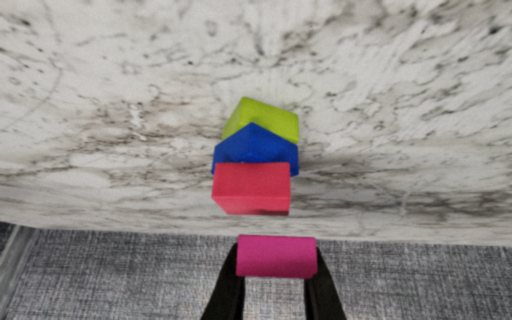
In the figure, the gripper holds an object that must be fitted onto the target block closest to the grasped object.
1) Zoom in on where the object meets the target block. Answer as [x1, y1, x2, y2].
[170, 100, 390, 320]
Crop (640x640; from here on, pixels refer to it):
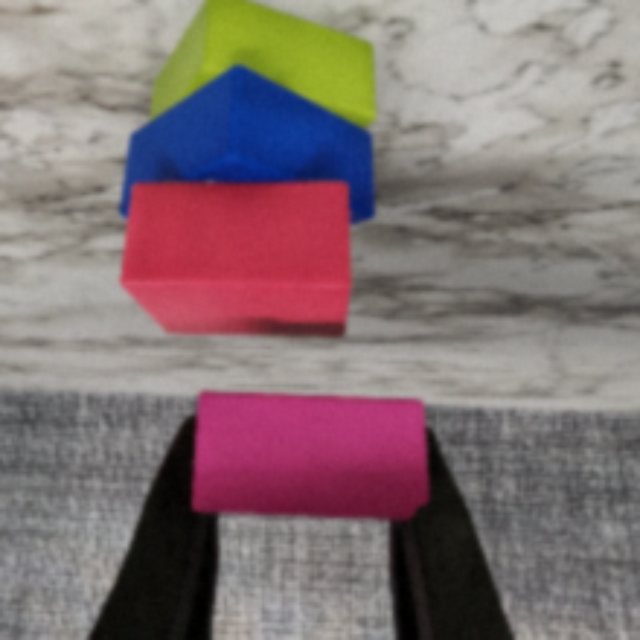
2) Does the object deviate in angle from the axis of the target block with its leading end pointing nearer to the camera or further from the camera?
Nearer
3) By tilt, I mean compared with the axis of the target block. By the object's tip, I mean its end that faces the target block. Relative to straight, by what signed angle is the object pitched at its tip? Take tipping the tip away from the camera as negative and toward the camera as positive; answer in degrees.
+4°
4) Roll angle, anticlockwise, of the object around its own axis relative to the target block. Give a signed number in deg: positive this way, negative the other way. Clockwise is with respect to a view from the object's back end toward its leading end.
-6
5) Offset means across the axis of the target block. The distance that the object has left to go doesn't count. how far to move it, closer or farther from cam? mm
closer, 8.7 mm
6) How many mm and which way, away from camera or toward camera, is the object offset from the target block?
8.7 mm away from the camera.
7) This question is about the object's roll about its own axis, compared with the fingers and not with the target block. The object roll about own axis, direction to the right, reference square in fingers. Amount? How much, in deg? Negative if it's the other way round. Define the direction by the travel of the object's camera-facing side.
6
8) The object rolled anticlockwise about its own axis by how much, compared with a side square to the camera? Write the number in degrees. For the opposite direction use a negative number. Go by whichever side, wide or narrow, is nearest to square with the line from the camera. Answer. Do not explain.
-4
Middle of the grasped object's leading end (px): (303, 401)
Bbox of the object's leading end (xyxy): [198, 390, 425, 409]
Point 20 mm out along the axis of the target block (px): (237, 462)
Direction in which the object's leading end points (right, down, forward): [0.04, -0.93, 0.37]
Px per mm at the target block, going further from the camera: 1.7
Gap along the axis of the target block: 10.7 mm
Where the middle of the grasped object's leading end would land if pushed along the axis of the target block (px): (304, 330)
